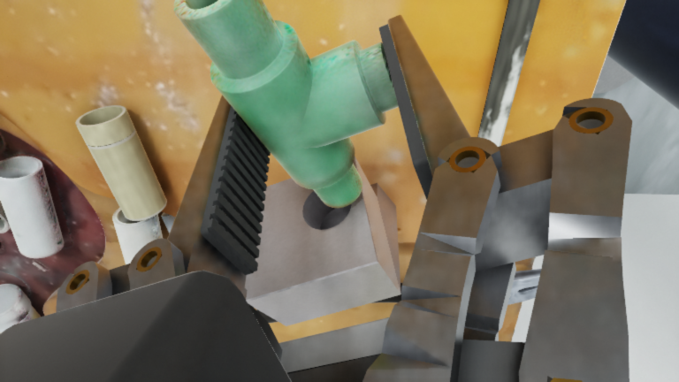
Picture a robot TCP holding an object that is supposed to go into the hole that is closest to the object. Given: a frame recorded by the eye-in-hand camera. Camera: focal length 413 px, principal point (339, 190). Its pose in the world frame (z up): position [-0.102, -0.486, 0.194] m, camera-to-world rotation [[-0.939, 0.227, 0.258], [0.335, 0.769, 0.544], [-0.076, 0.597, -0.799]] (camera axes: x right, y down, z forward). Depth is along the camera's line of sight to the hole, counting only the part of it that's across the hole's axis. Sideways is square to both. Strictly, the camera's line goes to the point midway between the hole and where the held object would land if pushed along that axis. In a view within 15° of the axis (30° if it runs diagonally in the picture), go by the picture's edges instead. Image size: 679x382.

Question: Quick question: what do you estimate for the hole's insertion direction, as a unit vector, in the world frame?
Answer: [0.00, 0.94, -0.35]
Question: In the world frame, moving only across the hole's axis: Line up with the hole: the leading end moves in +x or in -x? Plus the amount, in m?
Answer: 0.0089 m +x
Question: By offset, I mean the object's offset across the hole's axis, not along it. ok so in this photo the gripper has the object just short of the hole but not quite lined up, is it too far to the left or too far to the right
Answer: too far to the right
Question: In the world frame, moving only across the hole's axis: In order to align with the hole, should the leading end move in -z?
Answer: No
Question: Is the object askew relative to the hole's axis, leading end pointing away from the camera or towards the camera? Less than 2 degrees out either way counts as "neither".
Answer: Away
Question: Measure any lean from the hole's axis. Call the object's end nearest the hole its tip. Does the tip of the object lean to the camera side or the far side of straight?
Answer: It leans to the far side, by 4°.
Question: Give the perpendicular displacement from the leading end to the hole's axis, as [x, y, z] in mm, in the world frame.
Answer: [8.9, 1.4, 3.7]
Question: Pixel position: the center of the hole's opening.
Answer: (326, 206)
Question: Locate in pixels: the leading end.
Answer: (340, 188)
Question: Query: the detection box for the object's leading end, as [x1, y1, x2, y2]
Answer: [319, 168, 362, 208]
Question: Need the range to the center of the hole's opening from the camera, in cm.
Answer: 18.5 cm
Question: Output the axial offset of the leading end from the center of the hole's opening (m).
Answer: 0.0054
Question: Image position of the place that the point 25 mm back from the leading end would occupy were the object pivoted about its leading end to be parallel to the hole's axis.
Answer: (319, 154)
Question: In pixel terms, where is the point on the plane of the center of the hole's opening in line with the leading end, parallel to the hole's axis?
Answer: (345, 194)
